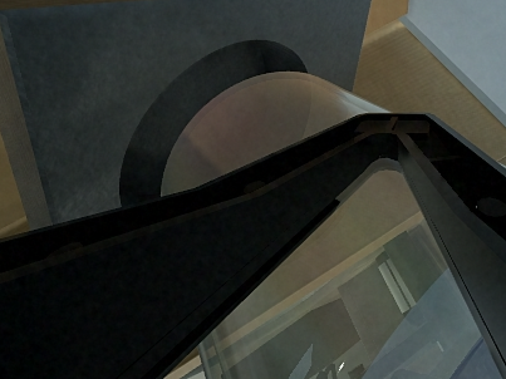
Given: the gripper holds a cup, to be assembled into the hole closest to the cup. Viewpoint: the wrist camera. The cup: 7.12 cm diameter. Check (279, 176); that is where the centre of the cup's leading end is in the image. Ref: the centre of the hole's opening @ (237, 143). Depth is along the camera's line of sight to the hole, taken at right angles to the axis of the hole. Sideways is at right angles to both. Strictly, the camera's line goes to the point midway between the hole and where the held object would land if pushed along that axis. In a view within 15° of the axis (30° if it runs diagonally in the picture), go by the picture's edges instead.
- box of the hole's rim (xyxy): [120, 39, 310, 243]
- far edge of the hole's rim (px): (280, 176)
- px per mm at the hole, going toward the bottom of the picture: 3.0
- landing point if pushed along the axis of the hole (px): (244, 149)
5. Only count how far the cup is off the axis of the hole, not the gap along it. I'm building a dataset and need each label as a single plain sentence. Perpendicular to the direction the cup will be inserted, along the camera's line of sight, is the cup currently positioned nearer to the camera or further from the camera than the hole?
It is positioned further from the camera.
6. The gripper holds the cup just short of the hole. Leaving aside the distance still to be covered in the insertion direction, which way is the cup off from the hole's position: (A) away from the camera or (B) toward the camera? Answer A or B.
A
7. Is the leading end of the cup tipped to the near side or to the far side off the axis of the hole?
far side
